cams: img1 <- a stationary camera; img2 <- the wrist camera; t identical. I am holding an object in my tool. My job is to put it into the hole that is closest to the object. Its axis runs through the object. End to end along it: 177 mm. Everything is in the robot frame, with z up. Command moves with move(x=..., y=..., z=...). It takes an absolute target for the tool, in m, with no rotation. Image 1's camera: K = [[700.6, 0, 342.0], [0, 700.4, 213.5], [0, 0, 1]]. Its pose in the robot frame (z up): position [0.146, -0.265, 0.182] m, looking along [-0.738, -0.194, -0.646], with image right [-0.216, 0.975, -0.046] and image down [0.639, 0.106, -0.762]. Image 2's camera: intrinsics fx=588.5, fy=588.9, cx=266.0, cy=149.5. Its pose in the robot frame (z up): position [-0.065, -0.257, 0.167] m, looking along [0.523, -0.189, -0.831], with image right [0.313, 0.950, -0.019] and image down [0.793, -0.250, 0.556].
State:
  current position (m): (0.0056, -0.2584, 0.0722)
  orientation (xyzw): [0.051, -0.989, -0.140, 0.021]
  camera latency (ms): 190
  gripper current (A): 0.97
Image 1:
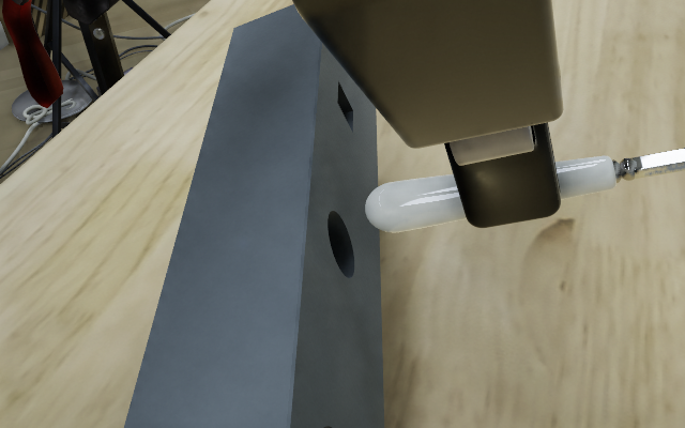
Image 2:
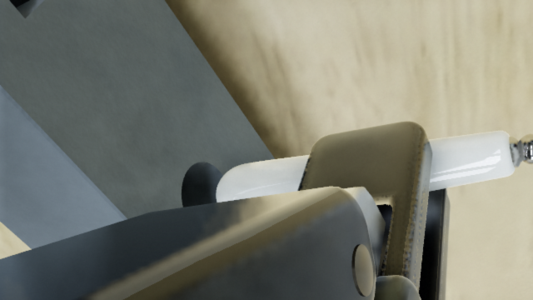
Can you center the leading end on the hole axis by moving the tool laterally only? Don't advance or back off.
move(x=0.0092, y=-0.2560, z=0.0674)
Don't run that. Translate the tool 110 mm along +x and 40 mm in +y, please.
move(x=0.1156, y=-0.2184, z=0.0722)
